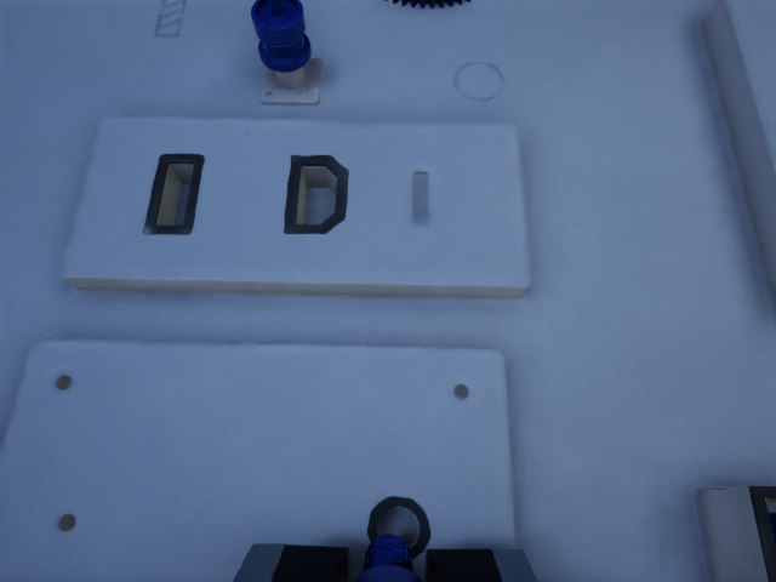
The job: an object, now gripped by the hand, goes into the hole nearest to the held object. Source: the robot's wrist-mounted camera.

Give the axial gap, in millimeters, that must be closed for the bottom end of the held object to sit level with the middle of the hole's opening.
Can't tell exactly from nearly end-on: roughly 6 to 19 mm. A side view would help.
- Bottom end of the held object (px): [388, 556]
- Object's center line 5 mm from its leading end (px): [387, 567]
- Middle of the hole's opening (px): [398, 529]

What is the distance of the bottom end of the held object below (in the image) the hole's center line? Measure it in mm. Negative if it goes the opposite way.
4.3

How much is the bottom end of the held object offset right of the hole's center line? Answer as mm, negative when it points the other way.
-2.1

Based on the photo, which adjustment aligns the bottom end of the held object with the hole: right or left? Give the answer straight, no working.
Right
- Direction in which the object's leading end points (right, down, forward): [0.03, 0.09, 1.00]
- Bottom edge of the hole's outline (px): [398, 552]

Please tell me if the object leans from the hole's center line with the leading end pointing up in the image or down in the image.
Up

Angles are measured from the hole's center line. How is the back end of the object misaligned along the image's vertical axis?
Tilted down
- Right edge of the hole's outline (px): [420, 529]
